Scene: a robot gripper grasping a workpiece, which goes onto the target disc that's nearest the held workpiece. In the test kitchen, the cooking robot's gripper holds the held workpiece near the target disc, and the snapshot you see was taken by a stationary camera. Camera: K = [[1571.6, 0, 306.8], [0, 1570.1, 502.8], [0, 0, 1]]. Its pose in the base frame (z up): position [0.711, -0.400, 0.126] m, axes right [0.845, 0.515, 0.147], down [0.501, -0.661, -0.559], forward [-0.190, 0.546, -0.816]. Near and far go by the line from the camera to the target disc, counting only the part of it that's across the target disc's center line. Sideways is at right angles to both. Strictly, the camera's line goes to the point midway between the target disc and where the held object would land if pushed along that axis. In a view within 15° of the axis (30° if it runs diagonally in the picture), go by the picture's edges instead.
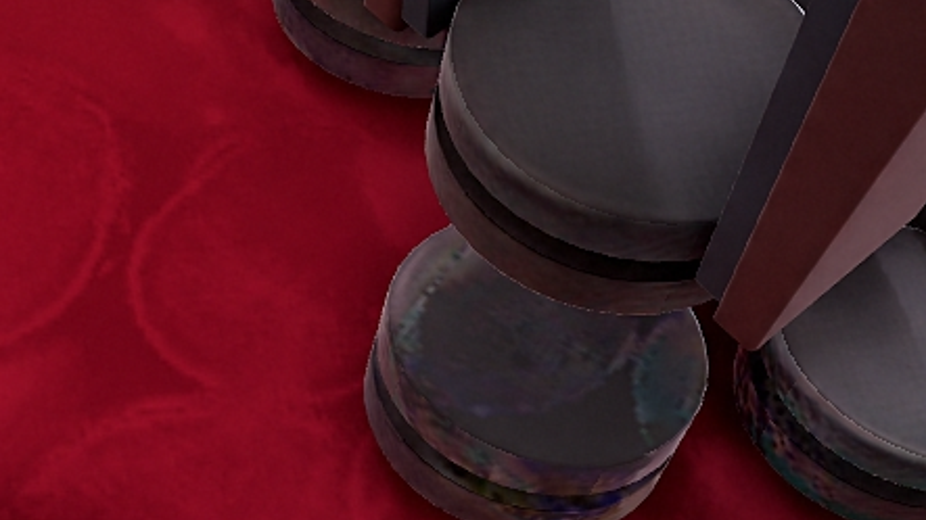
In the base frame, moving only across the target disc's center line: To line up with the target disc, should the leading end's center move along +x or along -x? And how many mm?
1.5 mm +x

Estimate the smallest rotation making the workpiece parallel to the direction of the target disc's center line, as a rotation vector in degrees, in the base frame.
[-8, -1, 0]

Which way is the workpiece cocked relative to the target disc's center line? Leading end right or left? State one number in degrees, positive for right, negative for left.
0

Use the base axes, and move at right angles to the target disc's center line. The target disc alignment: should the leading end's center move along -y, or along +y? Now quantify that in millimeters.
2.1 mm -y

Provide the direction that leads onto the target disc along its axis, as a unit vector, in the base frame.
[0.00, 0.00, -1.00]

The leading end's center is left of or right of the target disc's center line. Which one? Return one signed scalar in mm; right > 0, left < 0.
-1.1

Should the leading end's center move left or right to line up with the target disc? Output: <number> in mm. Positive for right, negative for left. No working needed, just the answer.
1.1

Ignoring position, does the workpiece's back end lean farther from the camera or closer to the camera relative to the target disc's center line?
Closer

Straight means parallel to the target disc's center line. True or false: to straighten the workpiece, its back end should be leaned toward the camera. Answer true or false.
false

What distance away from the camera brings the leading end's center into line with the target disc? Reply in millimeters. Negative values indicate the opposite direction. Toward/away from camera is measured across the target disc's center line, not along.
-2.4

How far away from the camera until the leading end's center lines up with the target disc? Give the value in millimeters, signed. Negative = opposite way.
-2.4

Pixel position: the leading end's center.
x=605, y=164

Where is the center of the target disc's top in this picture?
x=549, y=331

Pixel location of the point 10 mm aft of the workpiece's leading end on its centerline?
x=636, y=88

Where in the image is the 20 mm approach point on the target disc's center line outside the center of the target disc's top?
x=610, y=185

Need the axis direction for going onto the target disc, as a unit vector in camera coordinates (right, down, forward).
[-0.15, 0.56, 0.82]

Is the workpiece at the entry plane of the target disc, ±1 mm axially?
No

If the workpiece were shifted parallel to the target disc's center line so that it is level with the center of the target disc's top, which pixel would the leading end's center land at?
x=545, y=311

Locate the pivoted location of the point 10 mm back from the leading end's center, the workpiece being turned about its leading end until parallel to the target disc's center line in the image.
x=641, y=78

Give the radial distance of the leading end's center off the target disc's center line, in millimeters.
2.6
